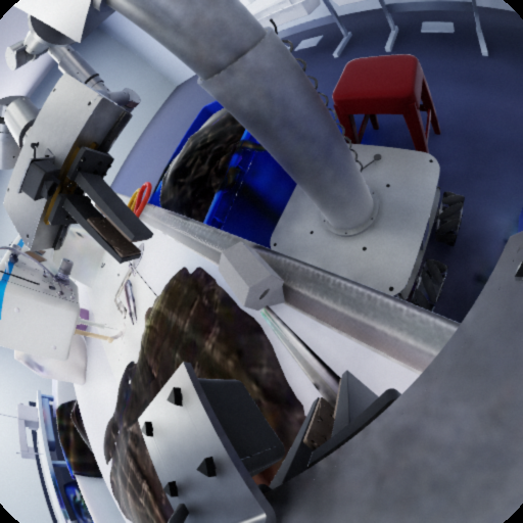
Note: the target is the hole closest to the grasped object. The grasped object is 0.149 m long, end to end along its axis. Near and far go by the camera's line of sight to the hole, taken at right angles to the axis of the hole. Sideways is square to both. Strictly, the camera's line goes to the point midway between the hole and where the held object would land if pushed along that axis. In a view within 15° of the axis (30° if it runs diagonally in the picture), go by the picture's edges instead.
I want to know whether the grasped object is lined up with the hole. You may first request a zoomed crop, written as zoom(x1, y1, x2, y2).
zoom(200, 250, 310, 360)
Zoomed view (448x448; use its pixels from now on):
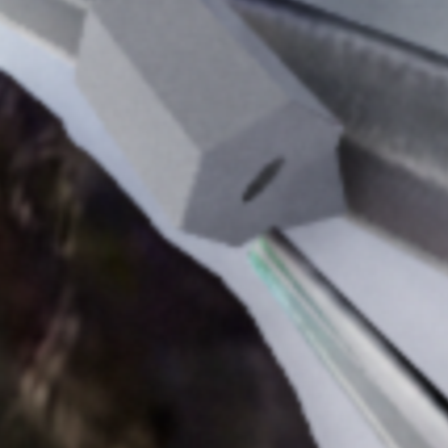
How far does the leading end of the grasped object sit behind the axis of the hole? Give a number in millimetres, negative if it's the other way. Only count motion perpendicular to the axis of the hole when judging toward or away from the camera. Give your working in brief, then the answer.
Leading end at (258, 239), hole at (263, 179)
Gap along the axis ≈ 7.3 mm
Pushed straight in, it lands at (236, 211)
Its miss has a component of 8.7 px away from the viewer
Scale that way ≈ 3.2 px/mm
Offset = 8.7 / 3.2 = 2.7 mm
Answer: 2.7
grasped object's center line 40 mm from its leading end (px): (398, 404)
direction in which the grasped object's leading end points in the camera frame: [-0.52, -0.51, 0.69]
